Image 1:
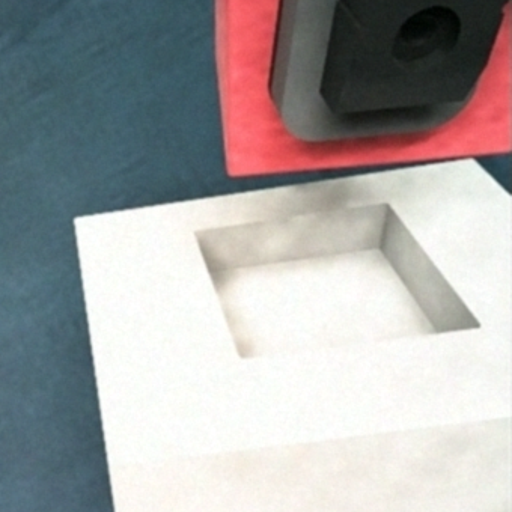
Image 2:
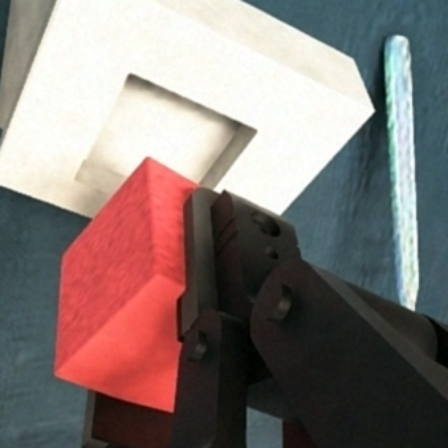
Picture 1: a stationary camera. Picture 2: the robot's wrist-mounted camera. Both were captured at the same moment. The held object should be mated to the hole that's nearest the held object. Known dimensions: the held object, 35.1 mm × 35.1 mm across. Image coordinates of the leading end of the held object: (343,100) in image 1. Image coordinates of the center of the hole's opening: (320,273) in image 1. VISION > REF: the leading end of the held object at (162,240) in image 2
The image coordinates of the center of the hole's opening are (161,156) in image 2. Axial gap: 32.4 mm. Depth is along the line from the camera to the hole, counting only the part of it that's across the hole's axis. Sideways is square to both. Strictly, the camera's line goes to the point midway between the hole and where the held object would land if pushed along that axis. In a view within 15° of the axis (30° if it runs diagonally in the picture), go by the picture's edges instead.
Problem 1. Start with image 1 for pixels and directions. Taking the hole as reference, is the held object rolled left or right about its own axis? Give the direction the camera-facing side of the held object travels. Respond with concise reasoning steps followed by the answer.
Across its leading end, its midline runs from (221,113) to (474,87)
Matched to the hole, that would run from (223,123) to (466,77)
So it's rolled about 10° left
Answer: Left
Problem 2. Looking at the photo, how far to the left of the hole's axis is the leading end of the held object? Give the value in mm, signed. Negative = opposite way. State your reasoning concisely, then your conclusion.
Leading end at (343,100), hole at (320,273)
Gap along the axis ≈ 32.4 mm
Pushed straight in, it lands at (321,274)
Its miss has a component of 0.9 px right
Scale that way ≈ 6.05 px/mm
Offset = 0.9 / 6.05 = 0.1 mm
Answer: -0.1
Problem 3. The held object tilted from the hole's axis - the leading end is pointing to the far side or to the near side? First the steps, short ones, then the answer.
If it were straight, the held object would be seen about 65° from end-on
It's seen about 61° from end-on
Its tail end leans 65 - 61 = 4° to the near side, so its leading end points to the far side
Answer: Far side
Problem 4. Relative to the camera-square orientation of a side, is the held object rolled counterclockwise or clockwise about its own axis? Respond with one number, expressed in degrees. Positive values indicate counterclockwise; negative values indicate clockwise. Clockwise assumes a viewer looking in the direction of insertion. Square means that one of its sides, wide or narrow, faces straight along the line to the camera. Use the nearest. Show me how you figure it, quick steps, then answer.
Across its leading end, its midline runs from (221,113) to (474,87)
Square to the camera, that would run from (222,101) to (478,100)
So it's rolled about 12° counterclockwise
Answer: 12
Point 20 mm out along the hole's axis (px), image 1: (333,173)
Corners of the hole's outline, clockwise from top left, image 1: (193,231), (387,202), (483,327), (239,359)
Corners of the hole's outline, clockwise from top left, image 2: (129,72), (259,130), (187,223), (72,180)
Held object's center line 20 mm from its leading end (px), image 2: (169,303)
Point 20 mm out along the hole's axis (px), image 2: (162,205)
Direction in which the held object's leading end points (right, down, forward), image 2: [-0.03, -0.72, 0.69]
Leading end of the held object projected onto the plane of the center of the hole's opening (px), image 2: (162,155)
